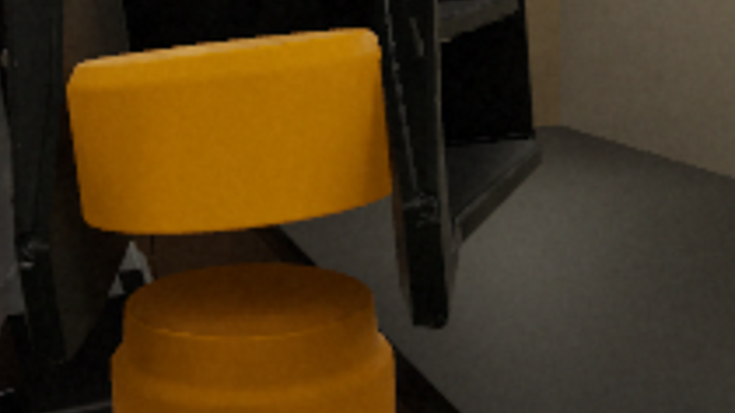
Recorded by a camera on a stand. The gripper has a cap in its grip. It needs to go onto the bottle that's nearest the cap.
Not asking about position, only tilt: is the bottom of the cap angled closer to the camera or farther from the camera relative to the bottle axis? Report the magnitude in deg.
closer, 3°
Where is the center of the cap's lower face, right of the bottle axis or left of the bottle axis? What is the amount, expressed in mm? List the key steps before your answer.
Bottom at (240, 199), bottle at (247, 295)
Gap along the axis ≈ 11.4 mm
Pushed straight on, it lands at (246, 304)
Its miss has a component of 1.5 px left
Scale that way ≈ 9.31 px/mm
Offset = 1.5 / 9.31 = 0.2 mm
Answer: left, 0.2 mm
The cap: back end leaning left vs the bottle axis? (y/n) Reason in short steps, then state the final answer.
Bottom at (240, 199)
10 mm back along its center line: (229, 104)
If it were straight, that would be at (235, 104)
The difference has a component of 5.6 px left
At about 9.74 px/mm, that's 5.6 / 9.74 = 0.6 mm
Its back end leans asin(0.6 / 10) = 3° that way, so its bottom points right
Answer: yes
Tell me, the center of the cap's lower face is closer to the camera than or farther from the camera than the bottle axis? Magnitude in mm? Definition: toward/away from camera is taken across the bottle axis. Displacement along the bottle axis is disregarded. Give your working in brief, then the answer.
Bottom at (240, 199), bottle at (247, 295)
Gap along the axis ≈ 11.4 mm
Pushed straight on, it lands at (246, 304)
Its miss has a component of 9.4 px closer to the camera
Scale that way ≈ 2.82 px/mm
Offset = 9.4 / 2.82 = 3.3 mm
Answer: closer, 3.3 mm
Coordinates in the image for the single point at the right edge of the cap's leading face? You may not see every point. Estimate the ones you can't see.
(398, 182)
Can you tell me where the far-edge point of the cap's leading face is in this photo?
(239, 176)
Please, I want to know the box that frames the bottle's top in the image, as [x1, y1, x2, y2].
[124, 260, 373, 336]
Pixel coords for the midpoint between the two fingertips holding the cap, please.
(222, 200)
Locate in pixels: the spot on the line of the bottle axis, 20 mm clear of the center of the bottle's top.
(237, 113)
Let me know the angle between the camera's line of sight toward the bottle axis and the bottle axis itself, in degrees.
73°
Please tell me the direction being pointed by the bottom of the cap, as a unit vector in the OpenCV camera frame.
[0.12, 0.98, 0.13]
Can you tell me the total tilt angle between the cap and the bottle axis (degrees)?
4°
